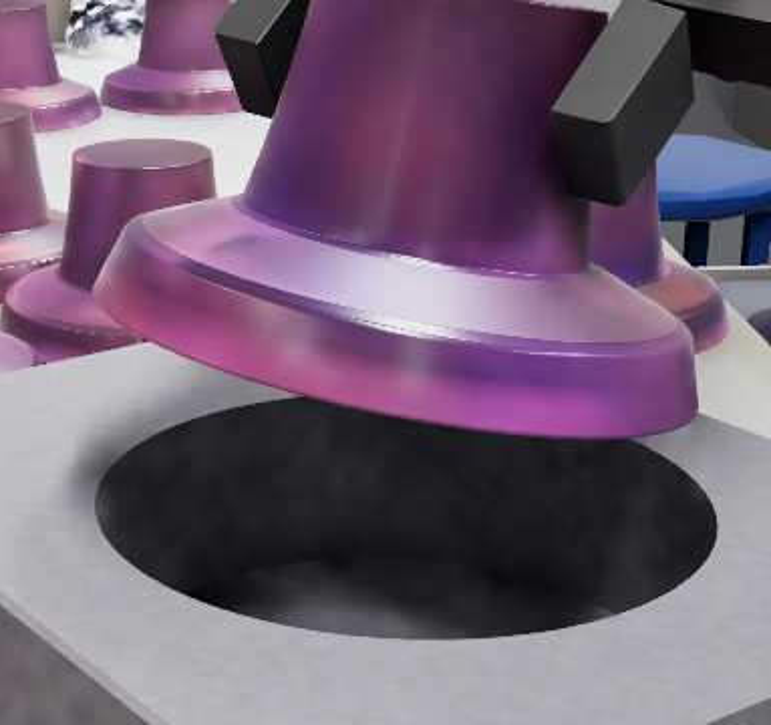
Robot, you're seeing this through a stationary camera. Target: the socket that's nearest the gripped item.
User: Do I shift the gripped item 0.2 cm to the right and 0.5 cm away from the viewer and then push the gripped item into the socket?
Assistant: Not yet. That move goes the wrong way. Swing the gripped item's tail end 10.0 degrees to the left and 6.2 degrees toward the viewer, pivoting on its lower end. Shift the gripped item 0.2 cm to the right and 0.5 cm toward the viewer. Then slide it straight in.
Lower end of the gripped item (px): (390, 341)
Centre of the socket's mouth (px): (398, 496)
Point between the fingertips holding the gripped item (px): (417, 105)
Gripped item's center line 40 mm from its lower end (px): (453, 36)
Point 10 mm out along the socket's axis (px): (400, 426)
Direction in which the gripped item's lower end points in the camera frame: [-0.16, 0.96, 0.24]
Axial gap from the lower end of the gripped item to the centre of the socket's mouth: 2.0 cm
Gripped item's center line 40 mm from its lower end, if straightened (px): (397, 35)
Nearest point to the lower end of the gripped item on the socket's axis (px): (402, 354)
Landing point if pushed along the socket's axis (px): (386, 480)
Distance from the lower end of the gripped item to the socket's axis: 0.6 cm
